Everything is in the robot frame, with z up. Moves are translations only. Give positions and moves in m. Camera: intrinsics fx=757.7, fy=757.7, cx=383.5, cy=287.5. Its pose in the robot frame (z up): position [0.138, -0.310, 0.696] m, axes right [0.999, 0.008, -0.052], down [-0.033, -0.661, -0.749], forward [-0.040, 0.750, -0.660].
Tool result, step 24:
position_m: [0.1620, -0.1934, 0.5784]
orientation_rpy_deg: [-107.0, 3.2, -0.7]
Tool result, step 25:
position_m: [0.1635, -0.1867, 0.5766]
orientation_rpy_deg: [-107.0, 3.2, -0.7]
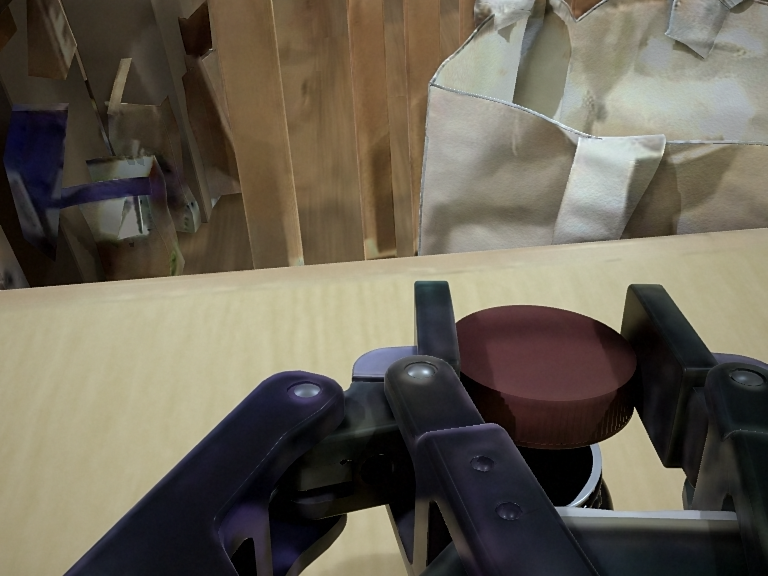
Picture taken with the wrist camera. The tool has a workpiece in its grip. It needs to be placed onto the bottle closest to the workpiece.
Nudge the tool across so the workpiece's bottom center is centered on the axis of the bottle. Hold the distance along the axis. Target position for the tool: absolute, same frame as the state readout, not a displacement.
[0.1644, -0.1840, 0.5766]
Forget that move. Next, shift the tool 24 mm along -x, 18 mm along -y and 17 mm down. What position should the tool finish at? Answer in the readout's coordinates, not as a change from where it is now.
[0.1395, -0.2047, 0.5596]
